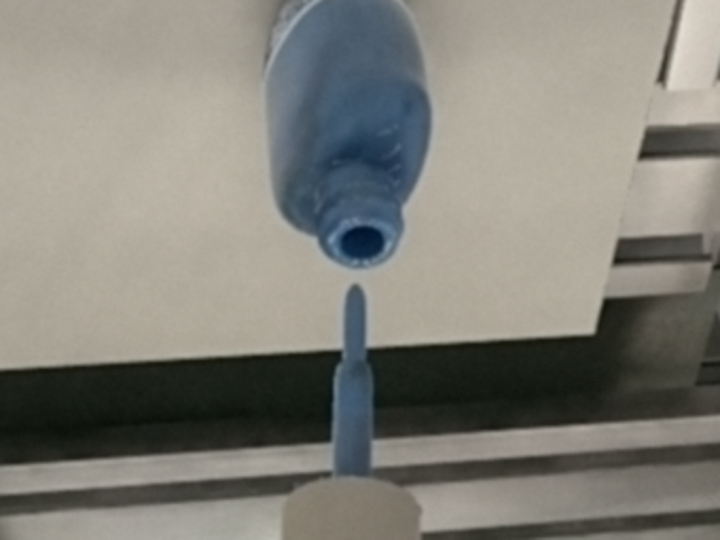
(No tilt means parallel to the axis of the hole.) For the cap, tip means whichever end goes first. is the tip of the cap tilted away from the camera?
no
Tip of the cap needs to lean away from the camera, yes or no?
Yes
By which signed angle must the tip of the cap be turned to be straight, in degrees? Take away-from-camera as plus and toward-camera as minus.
+6.8°
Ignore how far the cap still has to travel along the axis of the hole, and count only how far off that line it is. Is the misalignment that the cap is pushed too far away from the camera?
No
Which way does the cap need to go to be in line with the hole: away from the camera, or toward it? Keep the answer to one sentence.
It needs to go away from the camera.
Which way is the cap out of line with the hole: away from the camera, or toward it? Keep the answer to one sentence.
It is out of line toward the camera.
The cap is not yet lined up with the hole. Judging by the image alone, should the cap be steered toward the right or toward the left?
Toward the right
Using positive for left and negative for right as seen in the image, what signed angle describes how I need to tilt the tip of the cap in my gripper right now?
6.5°
